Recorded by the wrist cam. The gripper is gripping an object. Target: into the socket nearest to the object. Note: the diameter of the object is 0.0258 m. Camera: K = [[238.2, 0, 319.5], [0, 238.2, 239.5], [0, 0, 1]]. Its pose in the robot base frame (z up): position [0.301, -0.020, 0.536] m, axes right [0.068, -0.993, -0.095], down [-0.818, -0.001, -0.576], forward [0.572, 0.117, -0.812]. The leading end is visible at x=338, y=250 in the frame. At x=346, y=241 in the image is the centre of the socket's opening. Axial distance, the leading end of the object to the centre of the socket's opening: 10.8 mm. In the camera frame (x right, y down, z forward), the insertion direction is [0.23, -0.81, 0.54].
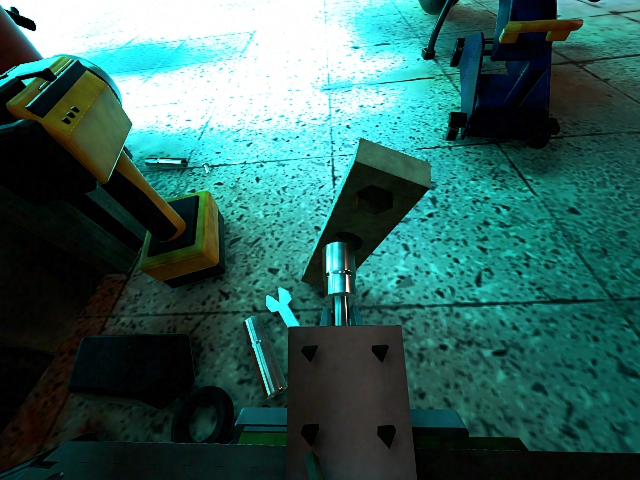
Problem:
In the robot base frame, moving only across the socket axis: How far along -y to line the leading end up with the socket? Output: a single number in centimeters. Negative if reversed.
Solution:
+0.53
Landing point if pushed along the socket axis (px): x=340, y=239
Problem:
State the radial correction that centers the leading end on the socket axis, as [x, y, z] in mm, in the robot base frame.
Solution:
[-0.9, -5.3, -1.8]
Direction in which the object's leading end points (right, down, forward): [0.00, -0.82, 0.58]
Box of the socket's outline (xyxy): [330, 231, 363, 251]
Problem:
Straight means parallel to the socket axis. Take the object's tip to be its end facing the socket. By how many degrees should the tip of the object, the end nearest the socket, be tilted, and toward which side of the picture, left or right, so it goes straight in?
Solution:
14° to the right
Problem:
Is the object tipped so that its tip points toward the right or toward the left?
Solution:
Its tip points toward the left.
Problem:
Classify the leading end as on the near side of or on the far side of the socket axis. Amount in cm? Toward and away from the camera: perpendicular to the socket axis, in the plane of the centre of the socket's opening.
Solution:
Near side, 0.11 cm
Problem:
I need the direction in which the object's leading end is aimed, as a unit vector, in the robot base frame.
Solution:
[1.00, 0.07, 0.00]
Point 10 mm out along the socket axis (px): x=344, y=251
